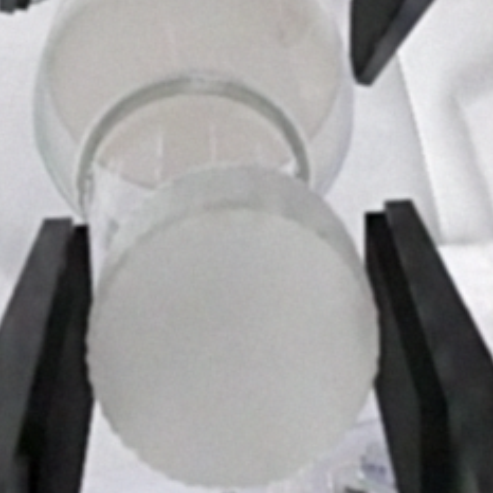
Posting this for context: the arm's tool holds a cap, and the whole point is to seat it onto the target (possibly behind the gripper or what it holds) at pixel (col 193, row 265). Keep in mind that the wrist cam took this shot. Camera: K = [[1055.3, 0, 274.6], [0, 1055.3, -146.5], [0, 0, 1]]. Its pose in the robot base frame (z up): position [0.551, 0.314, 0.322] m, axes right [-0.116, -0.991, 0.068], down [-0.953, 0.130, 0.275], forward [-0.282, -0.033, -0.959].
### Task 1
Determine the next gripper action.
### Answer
Tilt the cap's rear end 16 degrees further from the camera, pivoting on its leading end. Shift the cap 5.7 mm to the left. Then guide it straight on.
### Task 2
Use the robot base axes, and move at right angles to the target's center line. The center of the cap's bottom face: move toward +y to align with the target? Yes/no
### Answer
yes
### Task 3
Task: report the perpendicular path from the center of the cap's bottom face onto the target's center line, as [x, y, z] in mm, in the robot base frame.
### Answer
[0.7, 5.6, 0.0]
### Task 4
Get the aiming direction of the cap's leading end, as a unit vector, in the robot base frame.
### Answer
[-0.28, 0.03, -0.96]
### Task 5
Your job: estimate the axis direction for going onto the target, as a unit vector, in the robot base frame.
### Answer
[0.00, 0.00, -1.00]
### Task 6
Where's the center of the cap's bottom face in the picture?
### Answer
(231, 290)
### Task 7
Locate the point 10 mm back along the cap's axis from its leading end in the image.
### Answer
(233, 320)
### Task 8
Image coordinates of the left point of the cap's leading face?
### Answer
(100, 296)
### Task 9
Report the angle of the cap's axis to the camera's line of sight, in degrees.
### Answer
22
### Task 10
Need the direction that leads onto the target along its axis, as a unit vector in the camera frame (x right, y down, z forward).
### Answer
[-0.07, -0.28, 0.96]
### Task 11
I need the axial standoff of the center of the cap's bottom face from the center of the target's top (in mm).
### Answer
6.0
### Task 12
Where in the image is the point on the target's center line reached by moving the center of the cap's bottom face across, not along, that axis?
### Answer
(193, 292)
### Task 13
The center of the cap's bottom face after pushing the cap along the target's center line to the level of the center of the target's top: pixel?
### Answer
(230, 264)
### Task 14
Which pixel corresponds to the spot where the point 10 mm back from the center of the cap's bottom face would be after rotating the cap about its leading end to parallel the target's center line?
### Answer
(234, 339)
